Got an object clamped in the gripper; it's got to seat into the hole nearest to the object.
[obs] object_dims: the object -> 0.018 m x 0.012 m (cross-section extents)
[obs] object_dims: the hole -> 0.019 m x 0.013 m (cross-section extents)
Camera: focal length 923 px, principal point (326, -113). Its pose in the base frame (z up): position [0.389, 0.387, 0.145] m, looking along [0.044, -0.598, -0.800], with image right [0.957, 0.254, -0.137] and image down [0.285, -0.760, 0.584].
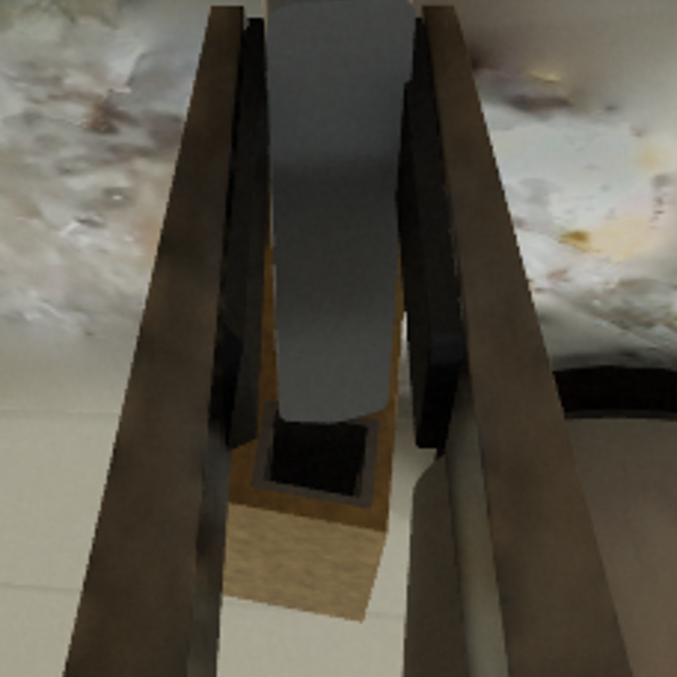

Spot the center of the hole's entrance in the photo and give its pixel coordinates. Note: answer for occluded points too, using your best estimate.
(316, 452)
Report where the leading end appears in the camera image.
(329, 386)
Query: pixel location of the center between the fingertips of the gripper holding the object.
(332, 75)
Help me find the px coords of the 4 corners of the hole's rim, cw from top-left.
(275, 410), (367, 426), (360, 498), (263, 480)
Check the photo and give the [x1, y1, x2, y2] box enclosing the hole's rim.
[263, 410, 367, 498]
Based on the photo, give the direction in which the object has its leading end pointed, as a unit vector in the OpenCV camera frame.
[0.00, 0.80, 0.60]
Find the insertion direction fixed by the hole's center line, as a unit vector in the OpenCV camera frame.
[-0.07, 0.80, 0.60]
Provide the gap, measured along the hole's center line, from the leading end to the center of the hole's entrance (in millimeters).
33.8
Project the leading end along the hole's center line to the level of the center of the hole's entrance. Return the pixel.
(317, 469)
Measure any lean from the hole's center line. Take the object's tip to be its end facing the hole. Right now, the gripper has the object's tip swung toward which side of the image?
Right
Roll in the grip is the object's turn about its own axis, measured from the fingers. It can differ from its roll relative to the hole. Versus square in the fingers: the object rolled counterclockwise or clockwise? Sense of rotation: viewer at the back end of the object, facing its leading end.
counterclockwise
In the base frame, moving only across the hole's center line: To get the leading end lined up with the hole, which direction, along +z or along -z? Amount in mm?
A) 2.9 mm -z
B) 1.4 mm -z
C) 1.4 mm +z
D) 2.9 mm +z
A
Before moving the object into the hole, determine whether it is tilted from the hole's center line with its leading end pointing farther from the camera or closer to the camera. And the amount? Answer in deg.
1° farther
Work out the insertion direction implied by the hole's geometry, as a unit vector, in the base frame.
[0.19, -0.98, 0.00]
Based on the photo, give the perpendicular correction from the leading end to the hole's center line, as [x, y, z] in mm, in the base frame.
[-0.6, -0.1, -2.9]
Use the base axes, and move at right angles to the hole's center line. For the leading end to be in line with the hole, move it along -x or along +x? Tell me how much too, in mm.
0.6 mm -x
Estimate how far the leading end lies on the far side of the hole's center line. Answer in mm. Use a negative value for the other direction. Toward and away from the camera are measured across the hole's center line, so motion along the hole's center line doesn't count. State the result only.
-2.9
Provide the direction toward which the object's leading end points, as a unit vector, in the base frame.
[0.25, -0.97, -0.01]
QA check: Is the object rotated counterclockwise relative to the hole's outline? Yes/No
Yes
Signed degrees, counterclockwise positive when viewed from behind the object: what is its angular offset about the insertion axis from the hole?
+14
